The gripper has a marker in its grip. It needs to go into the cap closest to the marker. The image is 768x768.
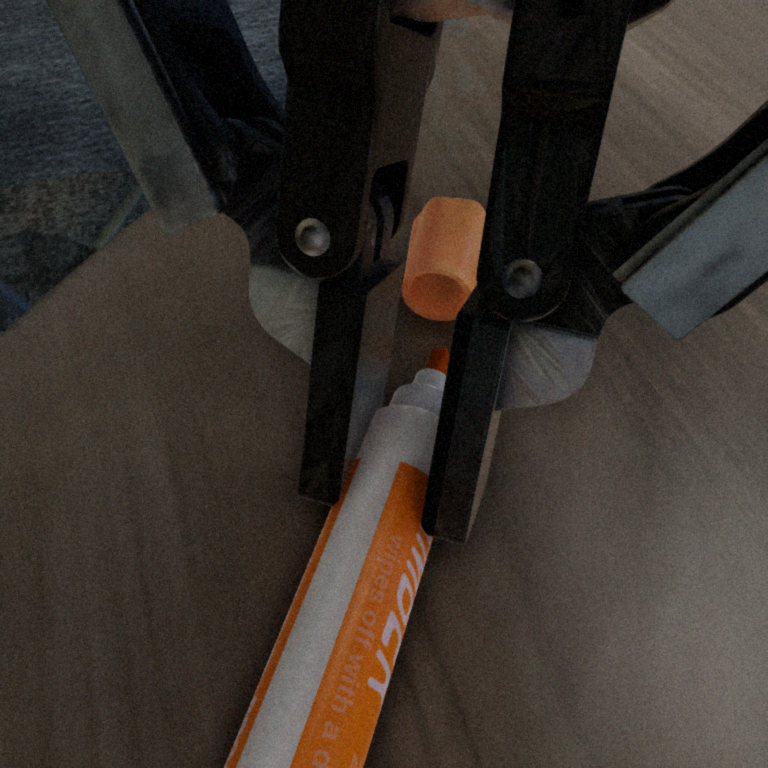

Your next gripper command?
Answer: Swing the marker's tail end 4.6 degrees to the right, pivoting on its leading end. Move the marker 4.2 mm to the left and 2.7 mm away from the viewer. Then push it straight in.
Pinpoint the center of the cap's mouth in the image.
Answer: (436, 296)
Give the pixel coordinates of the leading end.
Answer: (442, 353)
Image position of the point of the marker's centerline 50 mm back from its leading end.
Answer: (358, 587)
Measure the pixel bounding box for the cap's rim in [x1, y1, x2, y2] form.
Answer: [407, 274, 465, 317]
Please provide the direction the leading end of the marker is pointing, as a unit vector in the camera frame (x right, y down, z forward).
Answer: [0.31, -0.76, 0.58]
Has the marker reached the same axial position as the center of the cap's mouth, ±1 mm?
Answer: no
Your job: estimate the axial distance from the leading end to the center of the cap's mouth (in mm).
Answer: 17.5 mm
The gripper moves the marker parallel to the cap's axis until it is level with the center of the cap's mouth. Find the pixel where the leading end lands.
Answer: (457, 292)
